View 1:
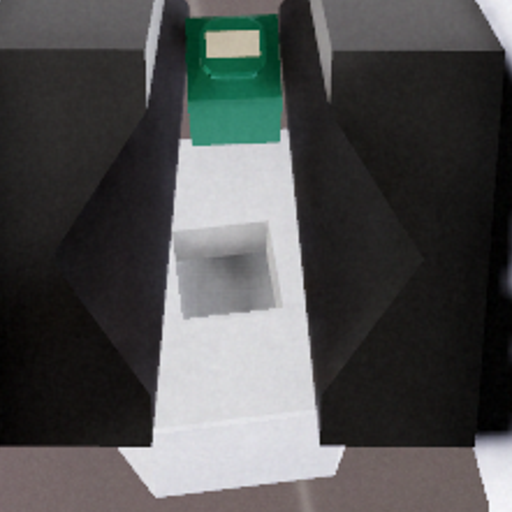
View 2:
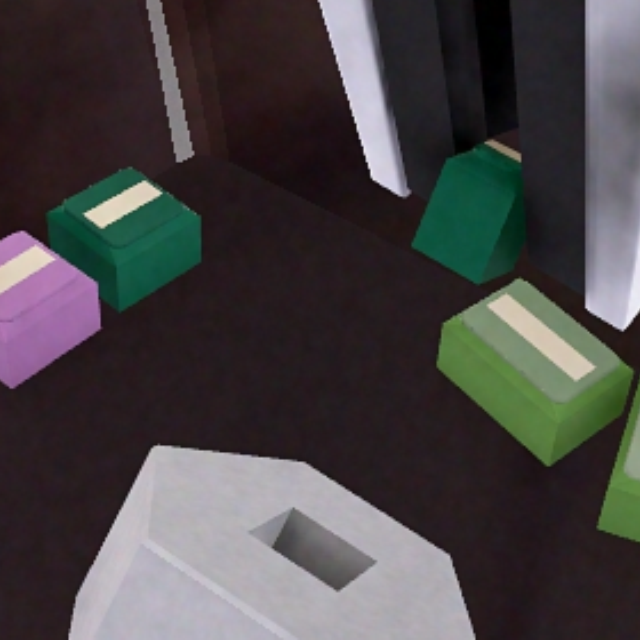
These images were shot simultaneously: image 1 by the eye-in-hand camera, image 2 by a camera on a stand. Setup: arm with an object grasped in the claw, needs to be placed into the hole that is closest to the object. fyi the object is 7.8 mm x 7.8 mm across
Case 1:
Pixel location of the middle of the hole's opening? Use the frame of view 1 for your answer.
(226, 268)
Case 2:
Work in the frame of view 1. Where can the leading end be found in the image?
(233, 104)
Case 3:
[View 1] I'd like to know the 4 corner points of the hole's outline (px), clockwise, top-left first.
(171, 231), (268, 220), (283, 307), (182, 319)
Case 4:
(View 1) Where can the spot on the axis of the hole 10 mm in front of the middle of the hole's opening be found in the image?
(227, 223)
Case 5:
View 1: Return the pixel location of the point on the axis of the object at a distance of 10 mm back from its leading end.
(232, 54)
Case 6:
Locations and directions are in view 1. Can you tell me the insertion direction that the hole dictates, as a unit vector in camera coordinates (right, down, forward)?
[-0.01, 0.55, 0.83]
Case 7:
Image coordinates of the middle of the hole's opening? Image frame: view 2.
(314, 547)
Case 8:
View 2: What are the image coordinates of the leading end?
(462, 258)
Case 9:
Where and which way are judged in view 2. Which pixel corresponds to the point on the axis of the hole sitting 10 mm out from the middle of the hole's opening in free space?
(358, 464)
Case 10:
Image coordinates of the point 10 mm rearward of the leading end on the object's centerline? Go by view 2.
(500, 168)
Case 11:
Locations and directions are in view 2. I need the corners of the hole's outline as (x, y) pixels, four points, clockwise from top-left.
(247, 532), (293, 506), (377, 561), (337, 592)
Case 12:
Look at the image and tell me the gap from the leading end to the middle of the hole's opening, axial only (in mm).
34.1 mm
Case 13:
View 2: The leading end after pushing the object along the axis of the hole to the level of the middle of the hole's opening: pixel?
(308, 552)
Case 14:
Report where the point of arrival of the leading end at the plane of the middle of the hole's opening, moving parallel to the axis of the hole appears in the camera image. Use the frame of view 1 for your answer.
(229, 282)
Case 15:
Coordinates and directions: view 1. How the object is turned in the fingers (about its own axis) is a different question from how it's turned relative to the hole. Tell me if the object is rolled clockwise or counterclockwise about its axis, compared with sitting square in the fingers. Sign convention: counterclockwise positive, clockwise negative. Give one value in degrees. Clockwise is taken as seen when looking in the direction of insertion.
2.6
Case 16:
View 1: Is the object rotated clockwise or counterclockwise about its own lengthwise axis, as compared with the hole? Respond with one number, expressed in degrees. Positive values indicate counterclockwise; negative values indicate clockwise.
-5.3
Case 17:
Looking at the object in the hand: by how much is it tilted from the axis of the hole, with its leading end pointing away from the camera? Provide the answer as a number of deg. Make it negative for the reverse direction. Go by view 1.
9.9
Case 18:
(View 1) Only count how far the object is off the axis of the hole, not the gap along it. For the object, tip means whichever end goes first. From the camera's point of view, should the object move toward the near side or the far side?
Toward the far side.
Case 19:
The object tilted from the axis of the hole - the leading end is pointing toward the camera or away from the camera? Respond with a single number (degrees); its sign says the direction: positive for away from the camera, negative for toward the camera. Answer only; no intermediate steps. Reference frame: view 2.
8.7
